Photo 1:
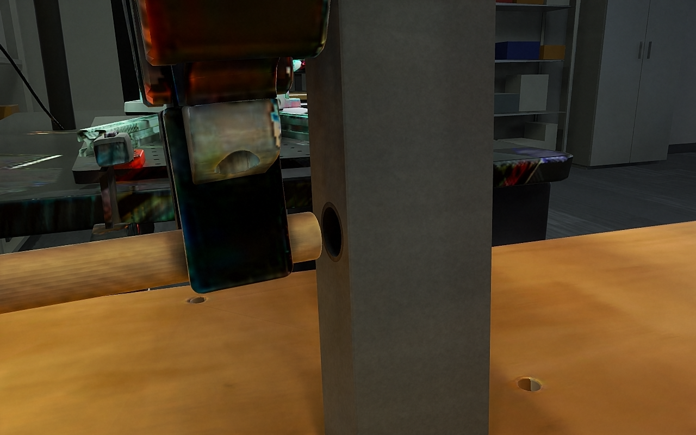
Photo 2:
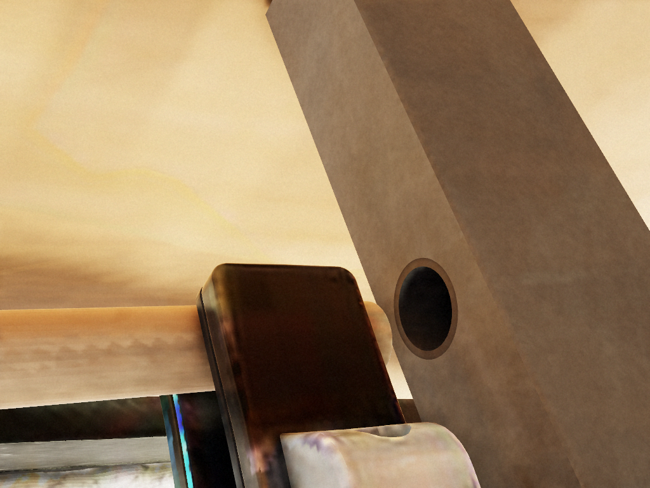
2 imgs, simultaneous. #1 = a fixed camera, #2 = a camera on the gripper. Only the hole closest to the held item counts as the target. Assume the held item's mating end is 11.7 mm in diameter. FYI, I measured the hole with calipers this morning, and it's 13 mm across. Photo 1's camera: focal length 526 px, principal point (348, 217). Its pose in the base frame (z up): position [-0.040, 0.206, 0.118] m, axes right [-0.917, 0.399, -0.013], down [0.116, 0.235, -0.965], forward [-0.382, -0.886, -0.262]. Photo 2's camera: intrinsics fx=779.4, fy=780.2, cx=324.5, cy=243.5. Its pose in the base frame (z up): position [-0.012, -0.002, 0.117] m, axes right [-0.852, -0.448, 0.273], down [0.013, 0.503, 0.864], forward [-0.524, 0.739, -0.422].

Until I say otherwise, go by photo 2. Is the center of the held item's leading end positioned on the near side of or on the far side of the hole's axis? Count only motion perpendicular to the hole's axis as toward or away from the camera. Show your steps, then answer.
Photo 2: leading end at (372, 338), hole at (424, 308)
Photo 1: leading end at (314, 235), hole at (331, 232)
Let g be the gap along the axis, d the offset away from photo 2's camera, and s the offset downward in photo 2
s ≈ 3.9 mm
In photo 2 it looks 8.3 mm out along the axis: 0.78 g + 0.62 d - 0.01 s = 8.3
In photo 1 it looks 4.1 mm out along the axis: 0.94 g - 0.27 d - 0.23 s = 4.1
Solving: g = 6.7 mm, d = 5.0 mm
=> far side
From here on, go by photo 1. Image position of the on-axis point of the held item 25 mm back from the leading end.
(209, 251)
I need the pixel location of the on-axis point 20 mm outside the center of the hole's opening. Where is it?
(255, 242)
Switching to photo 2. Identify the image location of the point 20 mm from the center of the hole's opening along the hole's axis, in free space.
(312, 316)
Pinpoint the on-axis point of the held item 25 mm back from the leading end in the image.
(223, 346)
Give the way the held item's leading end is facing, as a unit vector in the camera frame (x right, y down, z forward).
[0.85, 0.02, 0.53]
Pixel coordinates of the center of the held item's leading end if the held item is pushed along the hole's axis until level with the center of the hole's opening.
(407, 335)
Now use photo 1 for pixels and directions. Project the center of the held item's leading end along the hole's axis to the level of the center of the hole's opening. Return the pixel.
(340, 231)
